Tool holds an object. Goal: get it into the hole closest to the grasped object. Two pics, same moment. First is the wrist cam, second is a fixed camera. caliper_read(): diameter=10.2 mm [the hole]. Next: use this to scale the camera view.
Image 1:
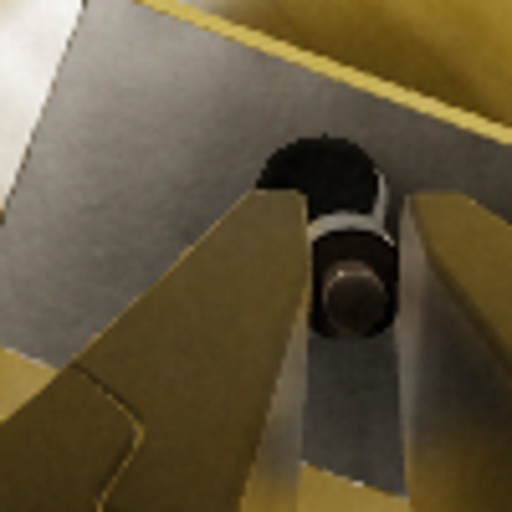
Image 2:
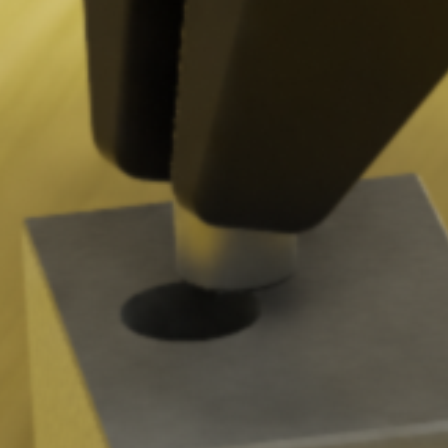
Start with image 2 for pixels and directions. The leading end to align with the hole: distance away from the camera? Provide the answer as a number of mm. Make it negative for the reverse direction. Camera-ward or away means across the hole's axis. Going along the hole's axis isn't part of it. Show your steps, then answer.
Leading end at (237, 271), hole at (191, 311)
Gap along the axis ≈ 1.1 mm
Pushed straight in, it lands at (238, 284)
Its miss has a component of 23.6 px farther from the camera
Scale that way ≈ 5.89 px/mm
Offset = 23.6 / 5.89 = 4.0 mm
So: -4.0
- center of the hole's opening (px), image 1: (320, 200)
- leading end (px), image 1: (343, 266)
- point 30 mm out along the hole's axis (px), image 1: (335, 272)
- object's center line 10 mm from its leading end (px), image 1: (352, 294)
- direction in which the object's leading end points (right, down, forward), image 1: [0.04, 0.06, 1.00]
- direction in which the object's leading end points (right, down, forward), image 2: [0.05, 0.95, 0.32]
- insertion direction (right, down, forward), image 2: [0.06, 0.94, 0.35]
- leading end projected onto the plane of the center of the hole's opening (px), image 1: (342, 264)

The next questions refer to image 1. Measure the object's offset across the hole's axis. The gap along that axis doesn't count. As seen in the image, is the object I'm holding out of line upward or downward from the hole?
downward

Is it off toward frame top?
No
